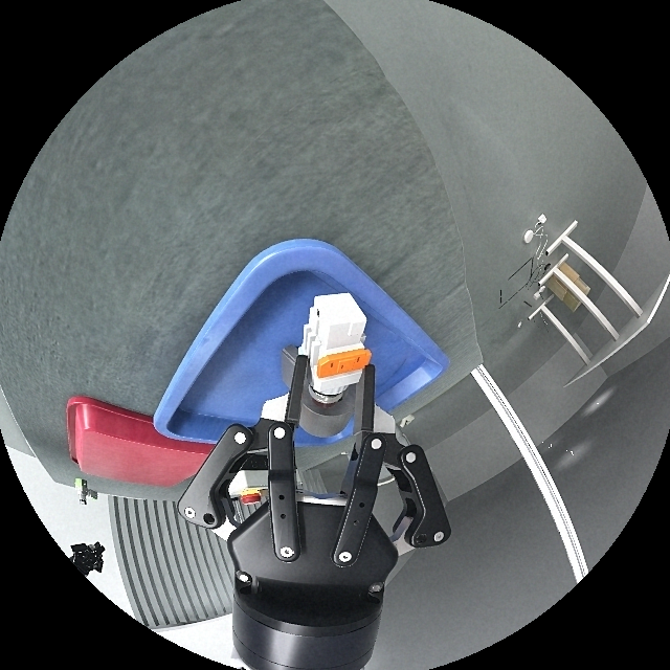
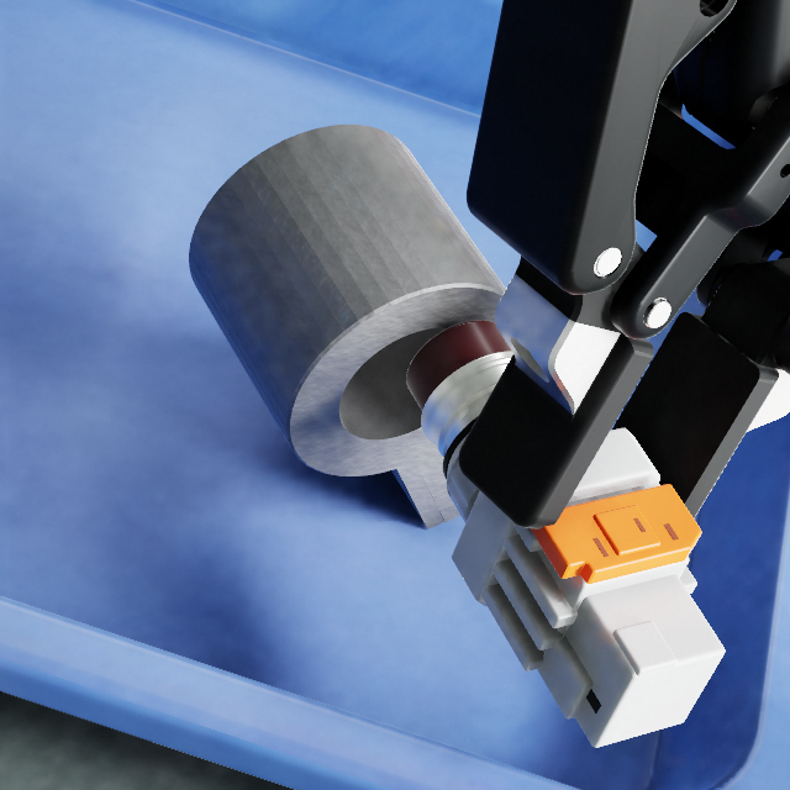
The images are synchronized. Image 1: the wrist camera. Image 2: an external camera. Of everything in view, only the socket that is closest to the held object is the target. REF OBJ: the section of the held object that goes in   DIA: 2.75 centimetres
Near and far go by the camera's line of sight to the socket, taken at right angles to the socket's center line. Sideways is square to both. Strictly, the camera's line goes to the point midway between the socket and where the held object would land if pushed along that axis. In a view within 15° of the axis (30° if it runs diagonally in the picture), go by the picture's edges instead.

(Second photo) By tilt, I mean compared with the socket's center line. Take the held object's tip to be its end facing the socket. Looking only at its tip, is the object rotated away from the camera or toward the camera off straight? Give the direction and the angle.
Toward the camera, 2°

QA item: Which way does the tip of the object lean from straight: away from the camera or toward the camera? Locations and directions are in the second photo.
The tip leans 2° toward the camera.

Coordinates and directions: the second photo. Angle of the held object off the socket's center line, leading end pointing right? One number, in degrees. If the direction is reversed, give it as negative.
1

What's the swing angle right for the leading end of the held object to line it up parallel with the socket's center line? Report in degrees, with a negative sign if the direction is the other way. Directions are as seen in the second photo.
-1

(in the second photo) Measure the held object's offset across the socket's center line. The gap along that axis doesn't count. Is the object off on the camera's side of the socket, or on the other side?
the camera's side

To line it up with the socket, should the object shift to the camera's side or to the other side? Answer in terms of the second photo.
the other side

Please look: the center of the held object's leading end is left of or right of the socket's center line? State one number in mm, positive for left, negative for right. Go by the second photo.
-10
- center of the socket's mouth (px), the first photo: (329, 386)
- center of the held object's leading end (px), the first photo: (324, 395)
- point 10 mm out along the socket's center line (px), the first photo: (331, 379)
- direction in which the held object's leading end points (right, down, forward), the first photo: [-0.13, 0.71, 0.69]
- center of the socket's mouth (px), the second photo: (409, 384)
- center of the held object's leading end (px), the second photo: (454, 355)
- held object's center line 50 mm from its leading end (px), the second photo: (581, 560)
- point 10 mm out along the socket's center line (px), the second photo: (433, 422)
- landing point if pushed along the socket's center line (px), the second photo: (450, 349)
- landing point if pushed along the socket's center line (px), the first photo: (324, 397)

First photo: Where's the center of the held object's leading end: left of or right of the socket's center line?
left
